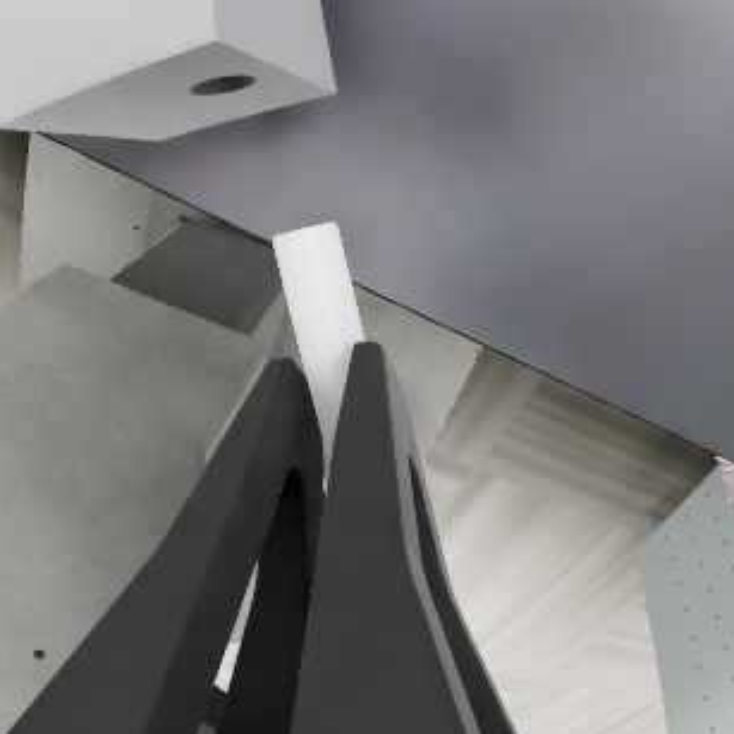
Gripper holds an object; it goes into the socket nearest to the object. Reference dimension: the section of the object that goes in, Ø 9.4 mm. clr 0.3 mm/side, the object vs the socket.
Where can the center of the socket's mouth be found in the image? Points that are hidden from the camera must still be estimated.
[222, 85]
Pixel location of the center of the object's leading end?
[303, 229]
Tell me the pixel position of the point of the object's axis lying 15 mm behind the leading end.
[328, 330]
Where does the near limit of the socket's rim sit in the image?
[219, 77]
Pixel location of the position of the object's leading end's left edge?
[271, 237]
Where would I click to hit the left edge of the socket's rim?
[189, 92]
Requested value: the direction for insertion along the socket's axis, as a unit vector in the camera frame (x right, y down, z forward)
[-0.18, -0.98, -0.08]
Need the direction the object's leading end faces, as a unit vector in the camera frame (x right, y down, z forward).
[-0.23, -0.97, -0.06]
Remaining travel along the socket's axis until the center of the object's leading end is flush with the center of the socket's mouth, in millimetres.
23.2 mm
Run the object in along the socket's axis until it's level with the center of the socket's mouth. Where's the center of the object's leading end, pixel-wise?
[276, 72]
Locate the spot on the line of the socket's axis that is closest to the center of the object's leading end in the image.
[249, 239]
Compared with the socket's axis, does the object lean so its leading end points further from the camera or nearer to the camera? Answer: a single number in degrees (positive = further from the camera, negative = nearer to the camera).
+2
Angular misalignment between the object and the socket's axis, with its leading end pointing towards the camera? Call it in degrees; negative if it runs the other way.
-2
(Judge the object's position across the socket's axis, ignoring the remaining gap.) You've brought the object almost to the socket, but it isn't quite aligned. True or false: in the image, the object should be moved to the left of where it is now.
True
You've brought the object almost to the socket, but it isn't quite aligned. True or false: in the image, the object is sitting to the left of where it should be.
False
